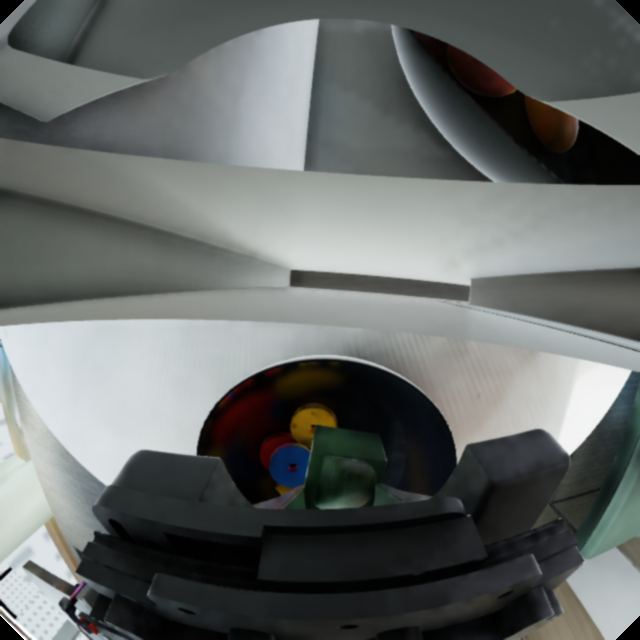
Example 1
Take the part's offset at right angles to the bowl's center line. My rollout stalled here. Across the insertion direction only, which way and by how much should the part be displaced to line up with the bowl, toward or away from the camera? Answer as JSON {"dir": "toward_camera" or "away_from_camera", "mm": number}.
{"dir": "away_from_camera", "mm": 27}

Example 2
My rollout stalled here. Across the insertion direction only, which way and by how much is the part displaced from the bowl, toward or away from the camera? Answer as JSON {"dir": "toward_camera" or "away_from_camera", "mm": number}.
{"dir": "toward_camera", "mm": 27}

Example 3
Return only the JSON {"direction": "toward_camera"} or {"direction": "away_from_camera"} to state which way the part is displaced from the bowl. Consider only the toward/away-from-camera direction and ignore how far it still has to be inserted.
{"direction": "toward_camera"}

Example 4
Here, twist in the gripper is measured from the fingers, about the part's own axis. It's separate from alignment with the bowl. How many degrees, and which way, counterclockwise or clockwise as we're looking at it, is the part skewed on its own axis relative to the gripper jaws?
13 degrees clockwise

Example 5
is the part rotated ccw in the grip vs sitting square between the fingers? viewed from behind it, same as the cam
no

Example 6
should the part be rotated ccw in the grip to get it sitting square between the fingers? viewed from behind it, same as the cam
yes

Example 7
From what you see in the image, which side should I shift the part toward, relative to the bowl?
The left

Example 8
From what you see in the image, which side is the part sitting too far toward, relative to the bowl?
The right
